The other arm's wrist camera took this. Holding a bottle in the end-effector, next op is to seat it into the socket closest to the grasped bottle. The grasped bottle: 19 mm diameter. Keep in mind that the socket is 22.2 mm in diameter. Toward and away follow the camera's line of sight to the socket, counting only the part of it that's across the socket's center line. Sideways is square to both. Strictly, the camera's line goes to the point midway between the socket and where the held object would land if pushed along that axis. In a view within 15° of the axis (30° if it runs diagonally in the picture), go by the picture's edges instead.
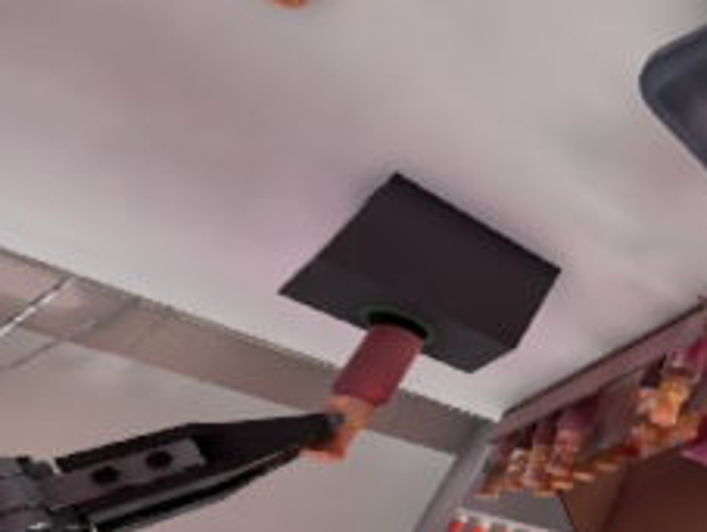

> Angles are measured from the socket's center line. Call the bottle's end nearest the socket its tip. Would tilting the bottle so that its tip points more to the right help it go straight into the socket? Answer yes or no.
yes
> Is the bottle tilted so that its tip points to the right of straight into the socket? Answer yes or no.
no
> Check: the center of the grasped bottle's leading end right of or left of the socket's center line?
right
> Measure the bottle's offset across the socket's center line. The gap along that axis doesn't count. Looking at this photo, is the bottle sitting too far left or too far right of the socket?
It's sitting too far right.
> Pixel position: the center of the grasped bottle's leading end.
[397, 335]
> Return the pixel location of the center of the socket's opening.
[397, 326]
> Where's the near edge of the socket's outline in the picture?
[404, 316]
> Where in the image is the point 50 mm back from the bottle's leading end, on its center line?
[330, 438]
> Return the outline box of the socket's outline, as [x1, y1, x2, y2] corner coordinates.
[365, 310, 428, 340]
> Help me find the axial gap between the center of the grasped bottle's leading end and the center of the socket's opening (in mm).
4 mm
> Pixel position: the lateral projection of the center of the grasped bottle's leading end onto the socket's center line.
[392, 333]
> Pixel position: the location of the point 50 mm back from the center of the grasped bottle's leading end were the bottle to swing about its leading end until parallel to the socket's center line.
[322, 436]
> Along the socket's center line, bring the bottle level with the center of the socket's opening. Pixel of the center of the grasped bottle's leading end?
[403, 328]
